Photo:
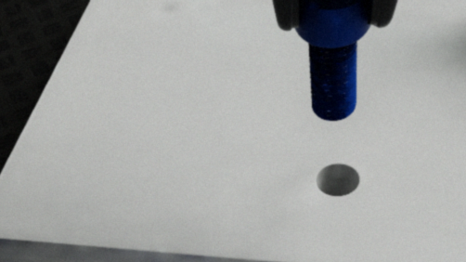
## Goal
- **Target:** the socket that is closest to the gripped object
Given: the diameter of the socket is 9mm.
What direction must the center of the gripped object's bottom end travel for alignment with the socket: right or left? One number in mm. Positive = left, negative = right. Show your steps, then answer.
Leading end at [334, 106], socket at [337, 179]
Gap along the axis ≈ 27.0 mm
Pushed straight in, it lands at [337, 203]
Its miss has a component of 1.1 px left
Scale that way ≈ 4.82 px/mm
Offset = 1.1 / 4.82 = 0.2 mm
Final answer: -0.2
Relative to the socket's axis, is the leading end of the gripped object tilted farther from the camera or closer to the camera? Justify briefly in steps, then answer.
If it were straight, the gripped object would be seen about 47° from end-on
It's seen about 42° from end-on
Its back end leans 47 - 42 = 5° closer to the camera, so its leading end points farther from the camera
Final answer: farther
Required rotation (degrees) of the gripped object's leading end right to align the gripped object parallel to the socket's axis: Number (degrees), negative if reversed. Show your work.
Leading end at [334, 106]
20 mm back along its center line: [332, 21]
If it were straight, that would be at [331, 14]
The difference has a component of 1.0 px right
At about 6.28 px/mm, that's 1.0 / 6.28 = 0.2 mm
Its back end leans asin(0.2 / 20) = 1° that way, so its leading end points left
Final answer: 1
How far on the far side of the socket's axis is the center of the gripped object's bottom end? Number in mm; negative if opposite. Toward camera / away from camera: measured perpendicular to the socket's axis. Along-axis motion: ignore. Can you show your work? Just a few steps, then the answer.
Leading end at [334, 106], socket at [337, 179]
Gap along the axis ≈ 27.0 mm
Pushed straight in, it lands at [337, 203]
Its miss has a component of 24.1 px closer to the camera
Scale that way ≈ 3.62 px/mm
Offset = 24.1 / 3.62 = 6.7 mm
Final answer: -6.7
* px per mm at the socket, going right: 4.8
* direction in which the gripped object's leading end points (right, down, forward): [0.08, 0.58, 0.81]
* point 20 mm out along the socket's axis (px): [335, 109]
